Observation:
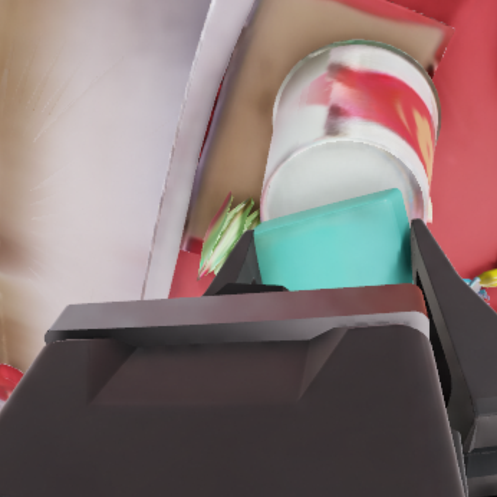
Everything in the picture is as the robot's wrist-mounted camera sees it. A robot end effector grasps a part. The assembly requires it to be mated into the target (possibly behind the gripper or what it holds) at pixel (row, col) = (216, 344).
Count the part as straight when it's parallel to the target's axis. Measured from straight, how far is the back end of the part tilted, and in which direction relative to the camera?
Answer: 7°, toward the camera

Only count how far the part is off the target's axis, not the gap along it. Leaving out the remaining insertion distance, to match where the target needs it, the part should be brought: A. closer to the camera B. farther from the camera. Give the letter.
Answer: A

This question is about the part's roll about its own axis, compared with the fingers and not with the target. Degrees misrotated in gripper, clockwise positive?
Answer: -11°

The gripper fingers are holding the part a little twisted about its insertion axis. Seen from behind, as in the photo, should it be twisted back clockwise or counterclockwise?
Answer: Clockwise
